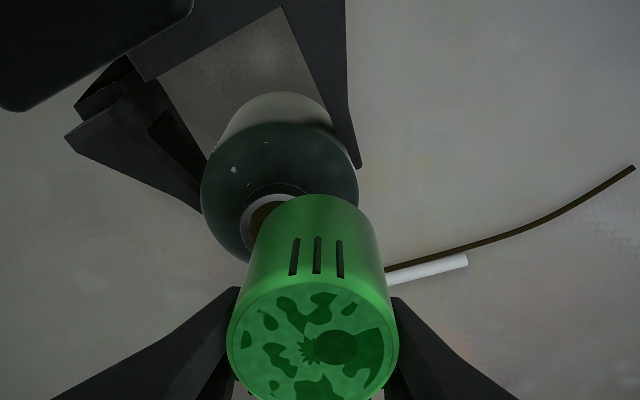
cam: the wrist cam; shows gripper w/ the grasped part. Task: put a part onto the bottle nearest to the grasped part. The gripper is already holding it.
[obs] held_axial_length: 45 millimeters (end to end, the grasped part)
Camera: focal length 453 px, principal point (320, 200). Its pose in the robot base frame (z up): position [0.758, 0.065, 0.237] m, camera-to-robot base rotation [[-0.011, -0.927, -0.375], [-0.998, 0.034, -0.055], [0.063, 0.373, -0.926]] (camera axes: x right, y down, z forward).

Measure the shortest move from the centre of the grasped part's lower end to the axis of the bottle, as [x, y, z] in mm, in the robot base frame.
[0.8, 11.7, 0.0]
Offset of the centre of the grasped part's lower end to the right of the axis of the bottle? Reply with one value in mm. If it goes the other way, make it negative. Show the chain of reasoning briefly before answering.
Leading end at (317, 249), bottle at (279, 231)
Gap along the axis ≈ 12.3 mm
Pushed straight on, it lands at (314, 231)
Its miss has a component of 35.8 px to the right
Scale that way ≈ 3.07 px/mm
Offset = 35.8 / 3.07 = 11.7 mm
Final answer: +11.7
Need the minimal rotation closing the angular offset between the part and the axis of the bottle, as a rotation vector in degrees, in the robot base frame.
[5, 0, 0]
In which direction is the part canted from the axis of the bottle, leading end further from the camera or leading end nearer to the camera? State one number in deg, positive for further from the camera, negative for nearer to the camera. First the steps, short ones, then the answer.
If it were straight, the part would be seen about 28° from end-on
It's seen about 28° from end-on
Its rear end leans 28 - 28 = 0°
Final answer: 0
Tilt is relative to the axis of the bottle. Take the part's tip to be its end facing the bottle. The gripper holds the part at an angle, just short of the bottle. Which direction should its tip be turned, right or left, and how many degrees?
Left, 5 degrees
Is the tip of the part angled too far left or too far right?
Too far right
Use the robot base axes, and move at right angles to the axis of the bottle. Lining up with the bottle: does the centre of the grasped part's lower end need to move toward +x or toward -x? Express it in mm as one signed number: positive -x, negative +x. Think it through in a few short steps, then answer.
Move to the right ≈ -11.7 mm, along [0.00, -1.00, 0.00]
Move further from the camera ≈ -0.8 mm, along [-1.00, 0.00, 0.00]
x: -11.7 × 0.0 + -0.8 × -1.0 = 0.8 mm
Final answer: -0.8
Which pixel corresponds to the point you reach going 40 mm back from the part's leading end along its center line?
(313, 336)
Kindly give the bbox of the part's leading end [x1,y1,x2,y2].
[257, 193, 377, 300]
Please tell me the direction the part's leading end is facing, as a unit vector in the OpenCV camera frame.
[0.02, -0.37, 0.93]
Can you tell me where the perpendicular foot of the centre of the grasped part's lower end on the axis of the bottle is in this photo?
(278, 249)
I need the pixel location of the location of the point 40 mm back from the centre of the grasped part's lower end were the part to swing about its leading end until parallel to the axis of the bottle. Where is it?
(327, 336)
